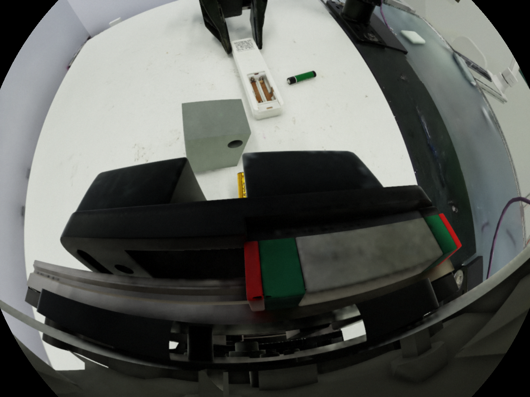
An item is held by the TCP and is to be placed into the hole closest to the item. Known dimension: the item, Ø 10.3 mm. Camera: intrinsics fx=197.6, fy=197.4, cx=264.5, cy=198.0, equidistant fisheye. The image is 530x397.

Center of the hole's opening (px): x=235, y=144
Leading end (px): x=243, y=173
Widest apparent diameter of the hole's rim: 15 px
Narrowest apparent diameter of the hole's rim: 7 px
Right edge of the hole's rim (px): x=242, y=142
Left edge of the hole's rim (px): x=227, y=146
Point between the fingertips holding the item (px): x=245, y=202
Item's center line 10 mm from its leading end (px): x=243, y=185
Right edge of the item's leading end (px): x=249, y=172
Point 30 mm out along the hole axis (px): x=243, y=176
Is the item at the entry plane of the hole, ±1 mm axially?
No
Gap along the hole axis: 26.3 mm
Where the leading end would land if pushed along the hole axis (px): x=236, y=145
